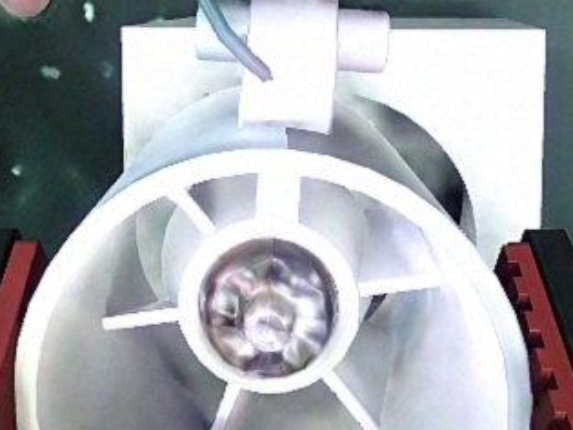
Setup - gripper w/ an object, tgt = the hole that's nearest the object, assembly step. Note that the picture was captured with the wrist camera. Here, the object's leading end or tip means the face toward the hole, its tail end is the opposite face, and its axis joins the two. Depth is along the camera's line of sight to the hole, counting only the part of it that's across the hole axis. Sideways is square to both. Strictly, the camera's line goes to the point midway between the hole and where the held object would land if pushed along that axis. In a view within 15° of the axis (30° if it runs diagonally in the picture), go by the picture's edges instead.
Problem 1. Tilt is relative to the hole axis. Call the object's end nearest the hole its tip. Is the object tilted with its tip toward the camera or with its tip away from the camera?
It's tilted 4° with its tip away from the camera.

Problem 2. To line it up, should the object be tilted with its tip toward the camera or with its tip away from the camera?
Tilt it 4° with its tip toward the camera.

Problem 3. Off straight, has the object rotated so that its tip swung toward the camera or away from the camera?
Away from the camera

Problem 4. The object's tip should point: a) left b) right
b

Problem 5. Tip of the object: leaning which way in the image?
Left

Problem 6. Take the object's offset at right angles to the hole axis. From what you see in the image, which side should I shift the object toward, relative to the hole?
The right

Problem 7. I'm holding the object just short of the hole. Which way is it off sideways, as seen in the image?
Left.
